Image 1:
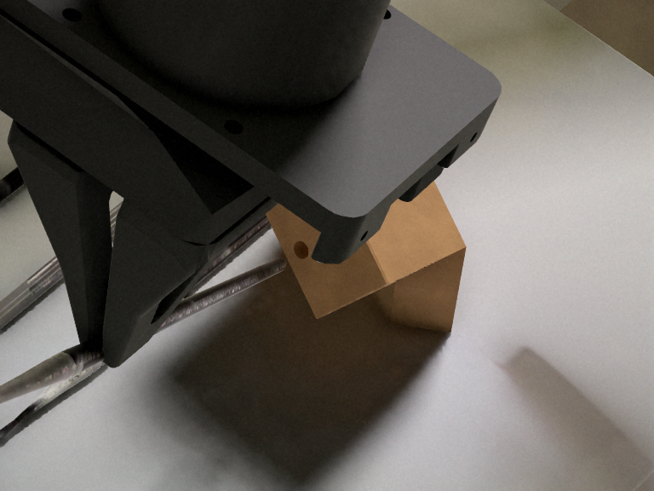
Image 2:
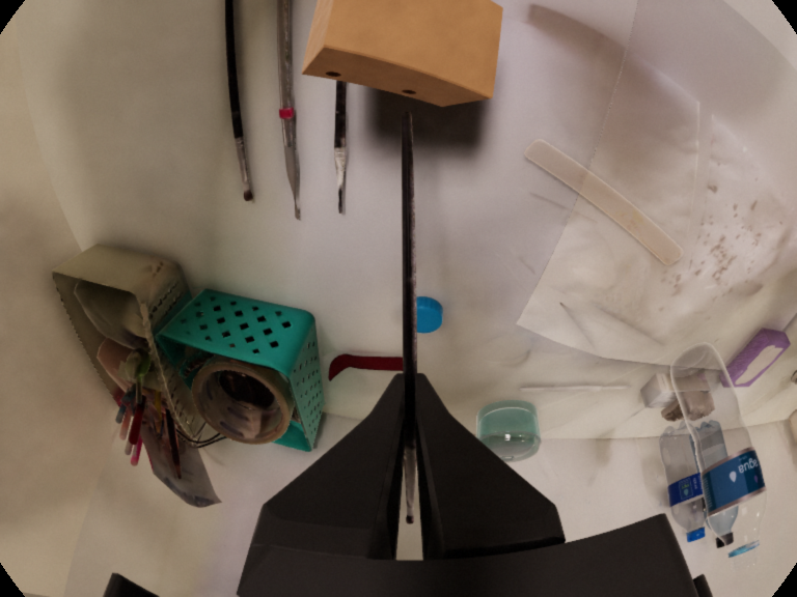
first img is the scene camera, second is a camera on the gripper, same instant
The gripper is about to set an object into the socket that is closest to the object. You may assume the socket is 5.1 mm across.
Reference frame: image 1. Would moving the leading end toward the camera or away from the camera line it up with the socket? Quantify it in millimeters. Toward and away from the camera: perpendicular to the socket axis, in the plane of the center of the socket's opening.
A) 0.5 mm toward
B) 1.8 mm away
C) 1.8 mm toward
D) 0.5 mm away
C
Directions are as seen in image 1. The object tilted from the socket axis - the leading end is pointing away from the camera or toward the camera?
Away
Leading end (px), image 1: (282, 263)
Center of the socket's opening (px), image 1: (301, 250)
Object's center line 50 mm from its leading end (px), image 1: (205, 299)
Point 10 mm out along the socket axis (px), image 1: (278, 259)
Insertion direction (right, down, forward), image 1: [0.60, -0.26, 0.76]
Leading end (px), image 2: (406, 111)
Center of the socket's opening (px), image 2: (408, 91)
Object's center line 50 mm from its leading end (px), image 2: (408, 246)
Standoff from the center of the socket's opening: 7.3 mm
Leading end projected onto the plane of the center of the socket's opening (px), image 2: (409, 93)
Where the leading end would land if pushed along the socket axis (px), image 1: (298, 256)
